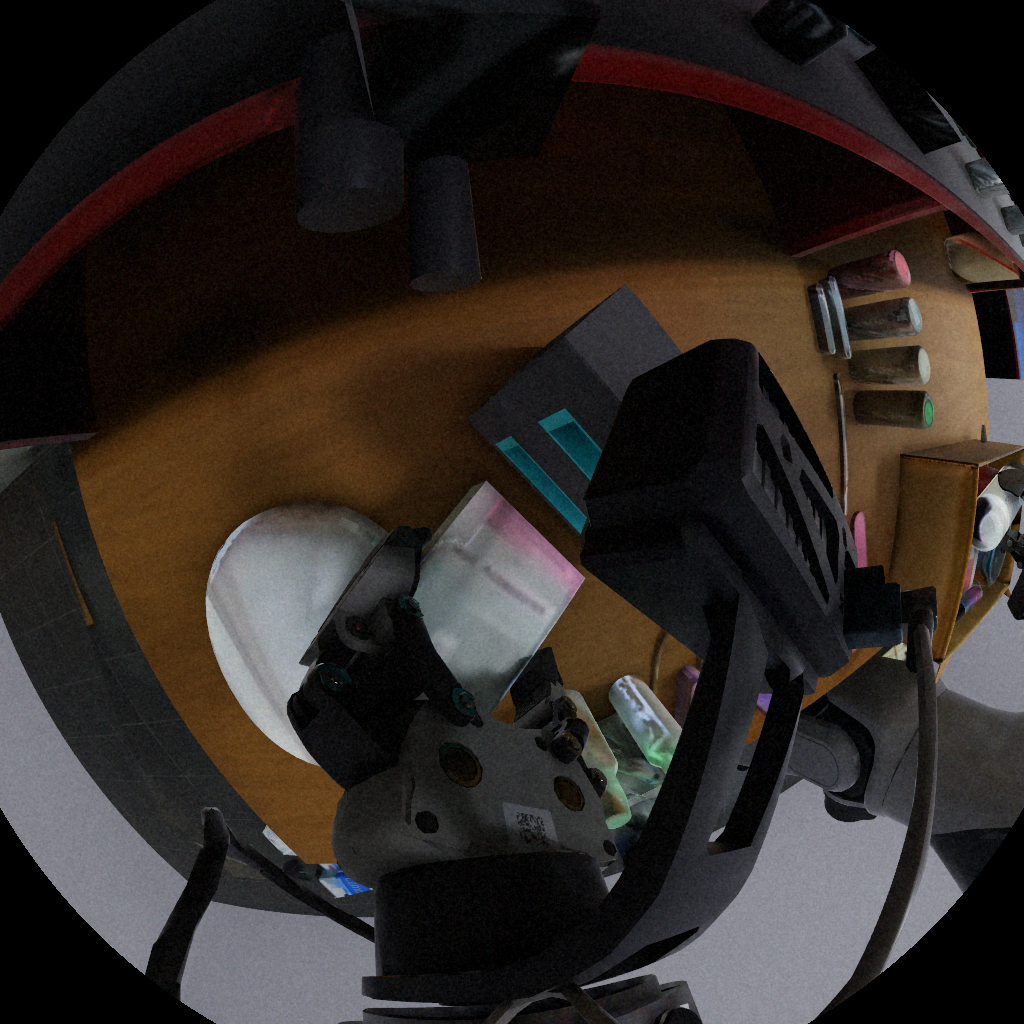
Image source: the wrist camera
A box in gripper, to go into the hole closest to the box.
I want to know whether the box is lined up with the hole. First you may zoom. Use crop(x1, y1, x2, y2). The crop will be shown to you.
crop(380, 390, 680, 690)
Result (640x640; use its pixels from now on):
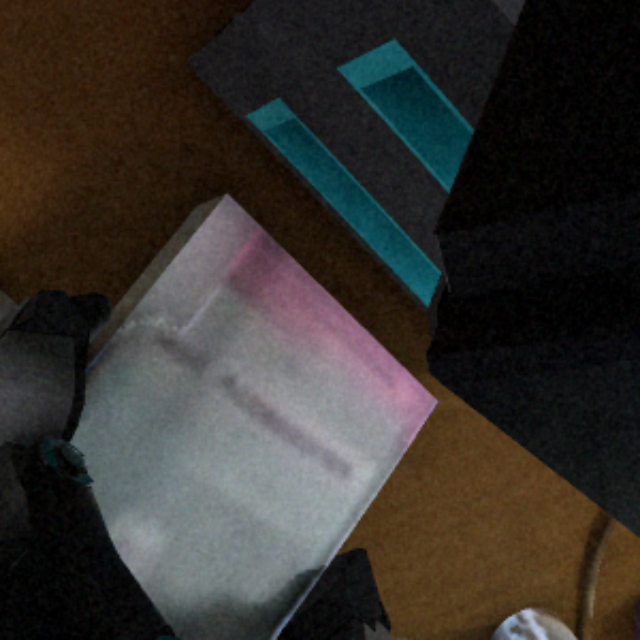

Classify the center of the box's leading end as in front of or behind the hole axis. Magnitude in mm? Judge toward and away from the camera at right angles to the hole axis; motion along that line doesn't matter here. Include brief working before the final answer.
Leading end at (319, 305), hole at (381, 233)
Gap along the axis ≈ 22.7 mm
Pushed straight in, it lands at (378, 235)
Its miss has a component of 2.8 px away from the viewer
Scale that way ≈ 1.44 px/mm
Offset = 2.8 / 1.44 = 1.9 mm
Answer: 1.9 mm behind

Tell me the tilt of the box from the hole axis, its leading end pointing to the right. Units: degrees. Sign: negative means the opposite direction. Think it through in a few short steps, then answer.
Leading end at (319, 305)
50 mm back along its center line: (187, 476)
If it were straight, that would be at (177, 469)
The difference has a component of 11.8 px to the right
At about 4.52 px/mm, that's 11.8 / 4.52 = 2.6 mm
Its back end leans asin(2.6 / 50) = 3° that way, so its leading end points to the left
Answer: -3

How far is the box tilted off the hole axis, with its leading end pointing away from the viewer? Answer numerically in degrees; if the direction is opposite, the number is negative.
+5

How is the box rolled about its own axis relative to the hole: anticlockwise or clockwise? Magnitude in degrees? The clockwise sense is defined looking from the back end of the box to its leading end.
1 degree clockwise

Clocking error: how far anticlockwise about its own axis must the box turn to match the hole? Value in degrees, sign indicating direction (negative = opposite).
+1

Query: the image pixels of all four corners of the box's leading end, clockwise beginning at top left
(197, 205), (227, 193), (438, 401), (395, 397)

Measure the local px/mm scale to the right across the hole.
4.2

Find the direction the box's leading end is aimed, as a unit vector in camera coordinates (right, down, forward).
[0.59, -0.73, 0.35]

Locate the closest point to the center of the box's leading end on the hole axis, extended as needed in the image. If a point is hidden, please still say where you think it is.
(321, 304)
